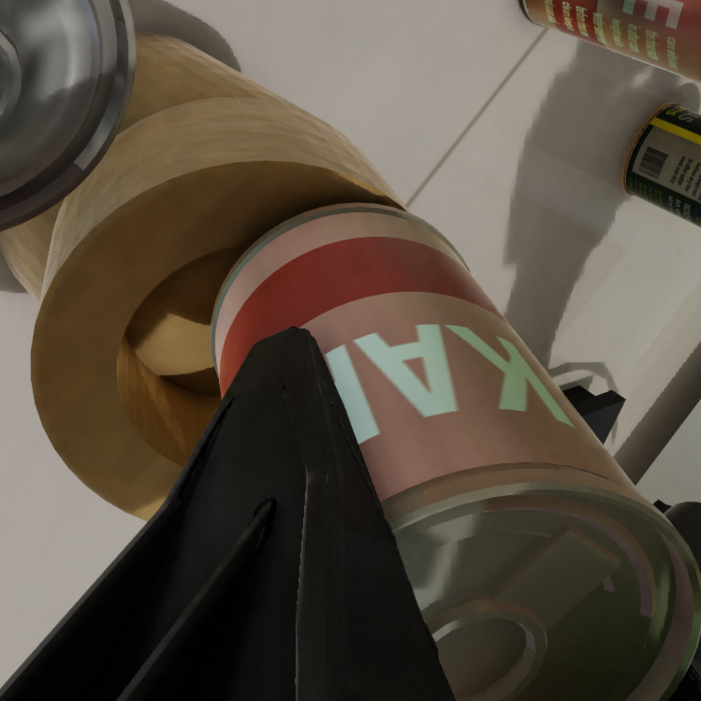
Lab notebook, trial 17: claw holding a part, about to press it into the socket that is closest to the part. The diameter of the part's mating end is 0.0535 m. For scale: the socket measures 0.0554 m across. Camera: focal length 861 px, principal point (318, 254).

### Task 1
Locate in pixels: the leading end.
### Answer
(345, 327)
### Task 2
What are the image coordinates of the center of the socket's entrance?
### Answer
(257, 368)
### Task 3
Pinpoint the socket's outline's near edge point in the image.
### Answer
(211, 252)
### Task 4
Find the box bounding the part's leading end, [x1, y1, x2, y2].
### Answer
[210, 201, 473, 438]
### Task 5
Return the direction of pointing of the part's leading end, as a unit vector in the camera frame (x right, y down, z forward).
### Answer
[-0.18, -0.41, 0.89]
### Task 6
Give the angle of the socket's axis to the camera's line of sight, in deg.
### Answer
32.9°
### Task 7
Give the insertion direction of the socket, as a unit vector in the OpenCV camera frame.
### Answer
[-0.20, -0.41, 0.89]
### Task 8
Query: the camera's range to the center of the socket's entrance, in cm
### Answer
17.7 cm
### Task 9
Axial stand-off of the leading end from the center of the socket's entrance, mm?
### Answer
3.1 mm
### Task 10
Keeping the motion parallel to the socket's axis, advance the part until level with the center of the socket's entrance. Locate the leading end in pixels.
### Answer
(342, 320)
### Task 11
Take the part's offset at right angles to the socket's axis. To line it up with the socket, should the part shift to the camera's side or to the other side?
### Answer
the other side
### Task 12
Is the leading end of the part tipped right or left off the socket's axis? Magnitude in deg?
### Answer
right, 1.3°
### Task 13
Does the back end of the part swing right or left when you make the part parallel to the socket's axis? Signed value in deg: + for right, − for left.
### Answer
1.3
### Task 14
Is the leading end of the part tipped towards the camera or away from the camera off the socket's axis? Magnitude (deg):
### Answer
away, 0.6°
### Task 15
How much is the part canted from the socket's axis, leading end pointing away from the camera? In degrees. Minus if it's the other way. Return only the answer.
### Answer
0.6
